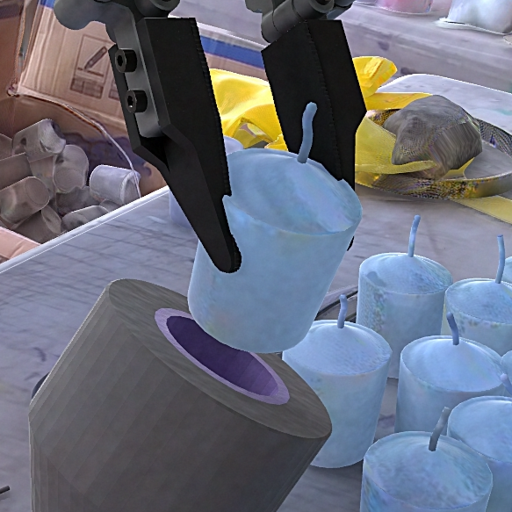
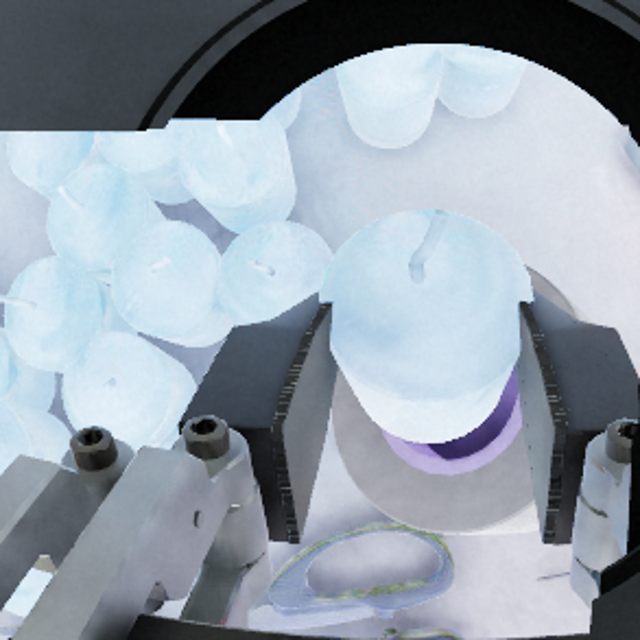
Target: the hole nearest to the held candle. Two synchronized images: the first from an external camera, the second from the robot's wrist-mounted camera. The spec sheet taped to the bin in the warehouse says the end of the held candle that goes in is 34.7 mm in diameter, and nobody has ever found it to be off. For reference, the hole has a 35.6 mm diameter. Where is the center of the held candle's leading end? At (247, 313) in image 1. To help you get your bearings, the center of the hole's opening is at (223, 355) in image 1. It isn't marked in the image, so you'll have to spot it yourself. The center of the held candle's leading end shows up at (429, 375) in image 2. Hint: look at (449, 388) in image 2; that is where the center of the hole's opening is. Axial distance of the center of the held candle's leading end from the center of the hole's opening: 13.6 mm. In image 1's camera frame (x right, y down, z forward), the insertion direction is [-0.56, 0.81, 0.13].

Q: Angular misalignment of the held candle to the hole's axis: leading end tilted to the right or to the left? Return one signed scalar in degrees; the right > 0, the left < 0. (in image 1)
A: 12
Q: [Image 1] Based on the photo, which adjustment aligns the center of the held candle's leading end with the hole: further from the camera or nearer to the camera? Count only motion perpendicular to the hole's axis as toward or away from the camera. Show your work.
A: Image 1: leading end at (247, 313), hole at (223, 355)
Image 2: leading end at (429, 375), hole at (449, 388)
Let g be the gap along the axis, d the offset away from image 1's camera, and s the offset to the right in image 1
s ≈ -0.8 mm
In image 1 it looks 12.6 mm out along the axis: 0.96 g + 0.27 d = 12.6
In image 2 it looks -1.1 mm across the axis (down is positive): 0.92 d - 0.4 s = -1.1
Solving: g = 13.6 mm, d = -1.5 mm
Answer: Further
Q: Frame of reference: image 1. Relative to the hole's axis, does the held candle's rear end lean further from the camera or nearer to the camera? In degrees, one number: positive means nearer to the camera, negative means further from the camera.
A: 26
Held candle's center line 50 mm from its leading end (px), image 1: (300, 156)
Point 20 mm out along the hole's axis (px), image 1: (264, 294)
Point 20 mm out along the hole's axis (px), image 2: (408, 371)
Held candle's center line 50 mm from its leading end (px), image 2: (424, 271)
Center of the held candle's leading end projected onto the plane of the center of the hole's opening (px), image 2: (455, 386)
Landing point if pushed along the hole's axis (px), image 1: (219, 354)
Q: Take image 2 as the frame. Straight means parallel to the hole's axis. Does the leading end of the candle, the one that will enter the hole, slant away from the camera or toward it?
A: away
